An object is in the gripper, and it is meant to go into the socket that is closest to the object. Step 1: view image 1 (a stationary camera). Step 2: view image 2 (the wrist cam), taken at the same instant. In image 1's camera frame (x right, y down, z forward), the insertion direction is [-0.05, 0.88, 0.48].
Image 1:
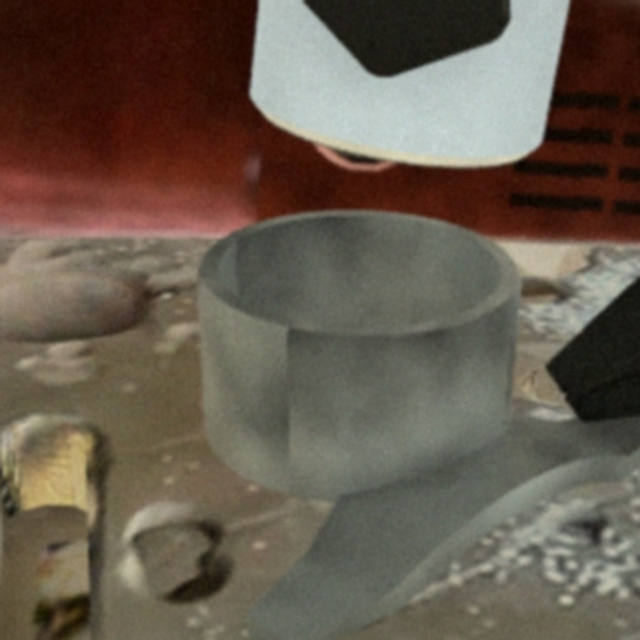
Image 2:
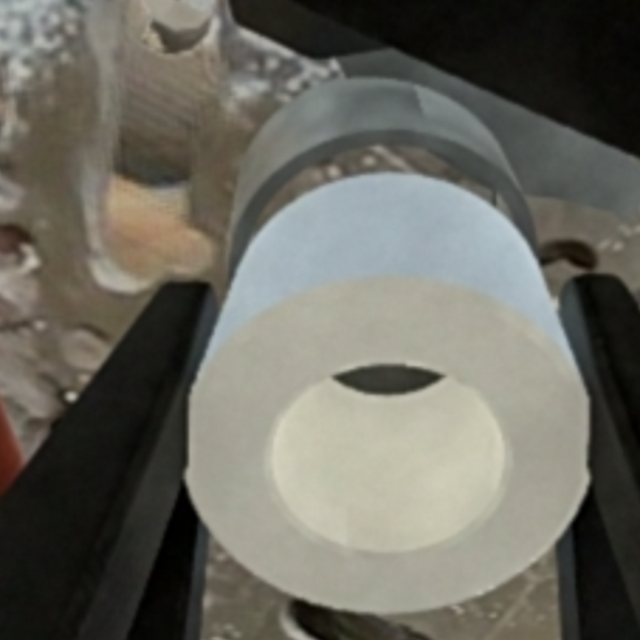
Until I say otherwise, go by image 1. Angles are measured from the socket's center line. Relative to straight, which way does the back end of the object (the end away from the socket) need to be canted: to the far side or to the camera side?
Camera side
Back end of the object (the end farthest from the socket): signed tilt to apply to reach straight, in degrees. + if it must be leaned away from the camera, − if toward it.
-3°
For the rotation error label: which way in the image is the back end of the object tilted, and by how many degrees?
Right, 7°
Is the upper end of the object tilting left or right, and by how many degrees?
Right, 7 degrees
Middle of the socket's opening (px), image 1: (361, 266)
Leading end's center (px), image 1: (395, 126)
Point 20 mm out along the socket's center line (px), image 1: (363, 108)
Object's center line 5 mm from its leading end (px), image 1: (402, 84)
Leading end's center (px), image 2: (388, 316)
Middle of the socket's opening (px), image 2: (384, 272)
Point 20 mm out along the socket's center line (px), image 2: (397, 354)
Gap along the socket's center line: 17.8 mm
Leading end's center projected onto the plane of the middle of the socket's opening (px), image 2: (377, 246)
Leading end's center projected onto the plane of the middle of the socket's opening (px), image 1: (391, 265)
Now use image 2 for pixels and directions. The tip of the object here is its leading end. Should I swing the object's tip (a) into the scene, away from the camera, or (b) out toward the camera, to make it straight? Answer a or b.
b
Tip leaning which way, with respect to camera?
Away from the camera.
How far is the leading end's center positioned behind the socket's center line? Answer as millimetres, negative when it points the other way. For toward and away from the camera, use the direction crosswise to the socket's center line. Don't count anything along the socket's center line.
-3.8
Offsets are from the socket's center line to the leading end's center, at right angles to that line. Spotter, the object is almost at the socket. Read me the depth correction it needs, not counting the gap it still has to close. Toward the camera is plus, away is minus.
-3.8 mm
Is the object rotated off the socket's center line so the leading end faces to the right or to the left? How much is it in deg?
Right, 3°
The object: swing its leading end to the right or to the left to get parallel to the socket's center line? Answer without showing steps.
Left
